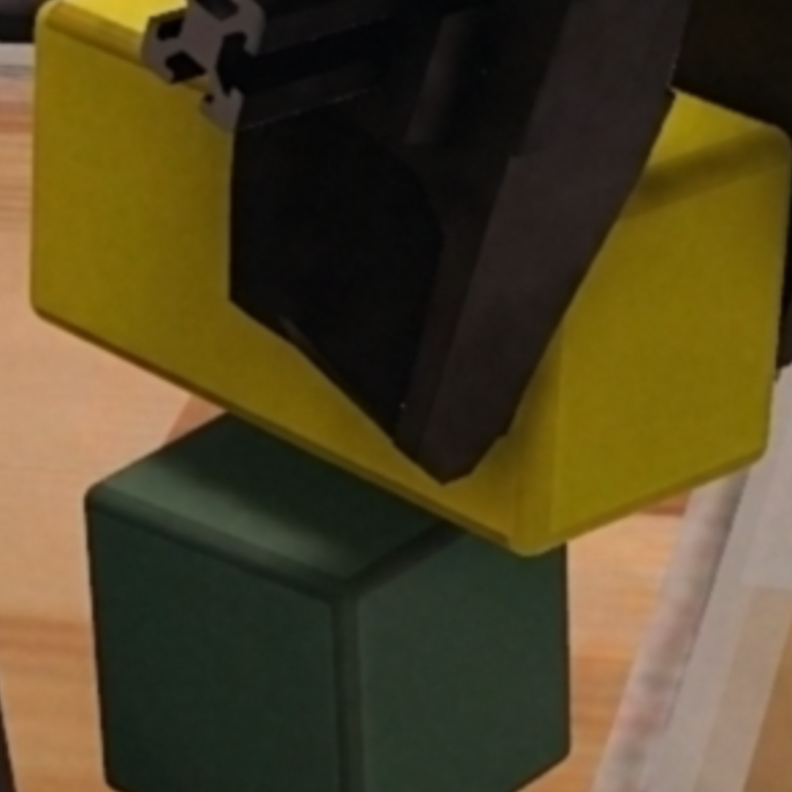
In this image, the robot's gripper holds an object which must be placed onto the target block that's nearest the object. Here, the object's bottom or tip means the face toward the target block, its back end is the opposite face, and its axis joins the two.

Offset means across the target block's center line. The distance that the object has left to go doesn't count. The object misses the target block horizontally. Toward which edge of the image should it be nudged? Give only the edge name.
left

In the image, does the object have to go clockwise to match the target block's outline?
No.

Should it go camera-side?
Yes.

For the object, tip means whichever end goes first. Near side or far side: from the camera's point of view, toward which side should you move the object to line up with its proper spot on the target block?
Near side

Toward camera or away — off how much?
2 mm away from the camera.

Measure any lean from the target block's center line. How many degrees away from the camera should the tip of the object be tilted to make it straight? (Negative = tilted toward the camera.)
2°

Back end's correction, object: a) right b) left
b
